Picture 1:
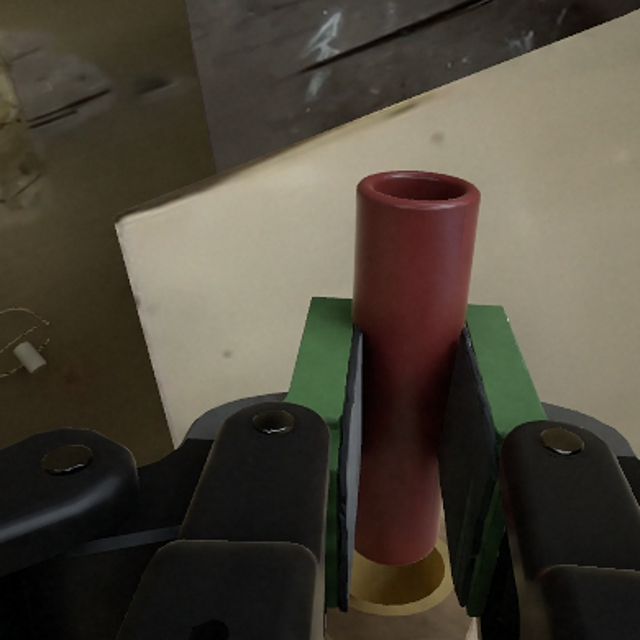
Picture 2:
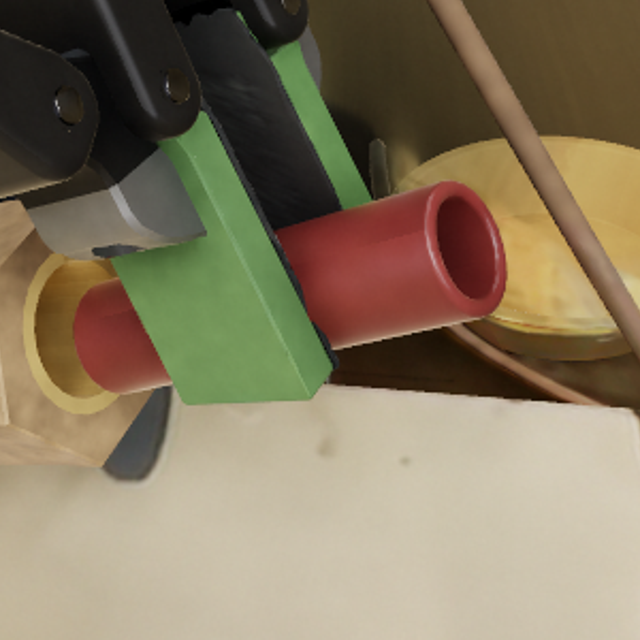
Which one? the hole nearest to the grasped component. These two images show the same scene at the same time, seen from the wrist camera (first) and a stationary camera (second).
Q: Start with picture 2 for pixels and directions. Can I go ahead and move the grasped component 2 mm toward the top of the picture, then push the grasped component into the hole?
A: No. Swing the grasped component's tail end 7 degrees toward the bottom of the picture and 4 degrees away from the viewer, pivoting on its leading end. Then make that move, and slide it straight in.
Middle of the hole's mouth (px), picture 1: [387, 562]
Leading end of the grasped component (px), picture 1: [391, 531]
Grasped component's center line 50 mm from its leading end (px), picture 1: [410, 288]
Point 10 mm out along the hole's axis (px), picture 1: [390, 518]
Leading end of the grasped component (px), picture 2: [112, 337]
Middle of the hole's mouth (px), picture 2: [83, 328]
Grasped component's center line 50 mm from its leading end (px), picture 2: [367, 272]
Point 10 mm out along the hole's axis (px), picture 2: [130, 324]
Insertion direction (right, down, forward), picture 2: [-0.75, 0.18, 0.63]
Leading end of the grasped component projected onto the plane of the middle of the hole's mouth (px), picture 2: [86, 339]
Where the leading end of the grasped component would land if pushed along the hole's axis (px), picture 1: [389, 556]
